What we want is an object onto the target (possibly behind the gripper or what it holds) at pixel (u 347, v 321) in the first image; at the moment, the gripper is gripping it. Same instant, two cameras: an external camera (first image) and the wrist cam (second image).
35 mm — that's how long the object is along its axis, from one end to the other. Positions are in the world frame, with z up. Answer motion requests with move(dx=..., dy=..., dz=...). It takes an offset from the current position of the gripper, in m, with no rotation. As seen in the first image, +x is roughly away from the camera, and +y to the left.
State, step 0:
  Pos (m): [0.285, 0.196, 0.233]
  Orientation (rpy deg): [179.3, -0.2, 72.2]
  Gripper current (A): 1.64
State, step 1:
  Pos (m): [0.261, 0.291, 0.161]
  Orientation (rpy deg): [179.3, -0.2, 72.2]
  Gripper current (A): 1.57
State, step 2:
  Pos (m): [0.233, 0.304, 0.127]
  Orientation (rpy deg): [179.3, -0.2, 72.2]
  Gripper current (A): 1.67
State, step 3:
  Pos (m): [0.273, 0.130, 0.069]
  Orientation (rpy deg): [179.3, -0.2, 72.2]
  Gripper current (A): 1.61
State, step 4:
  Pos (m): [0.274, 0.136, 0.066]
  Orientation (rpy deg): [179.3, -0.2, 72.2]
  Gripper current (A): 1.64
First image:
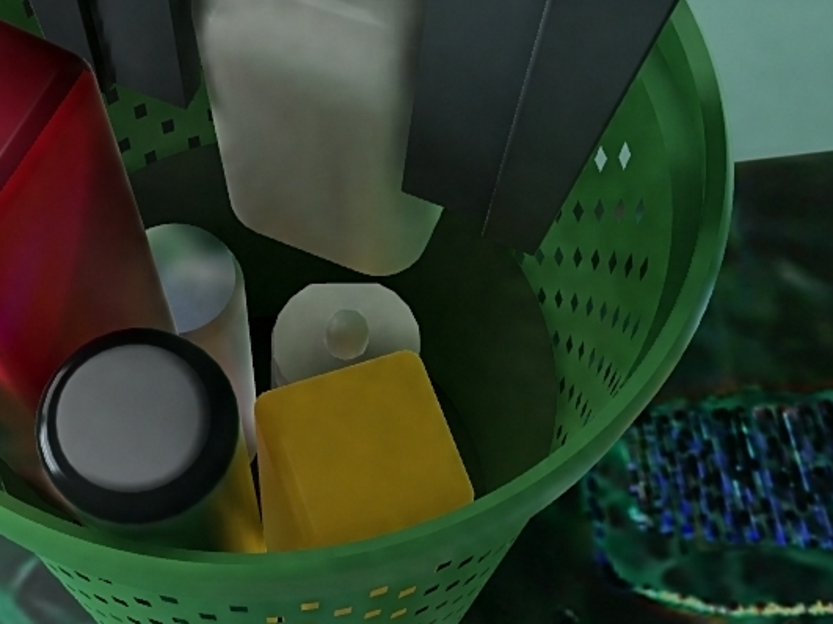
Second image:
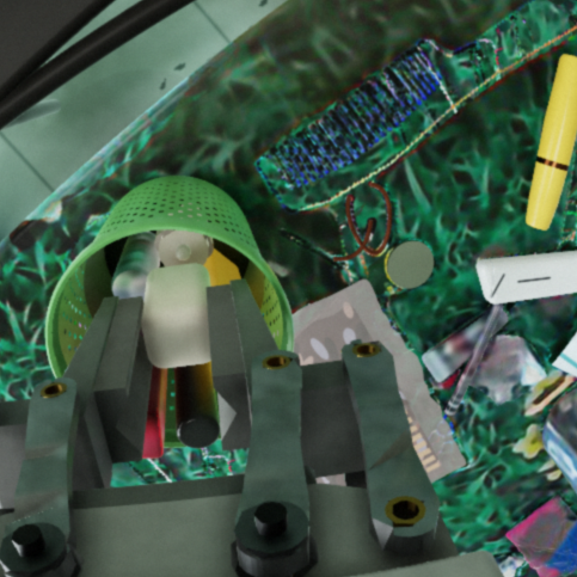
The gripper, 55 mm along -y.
move(dx=0.000, dy=-0.055, dz=0.000)
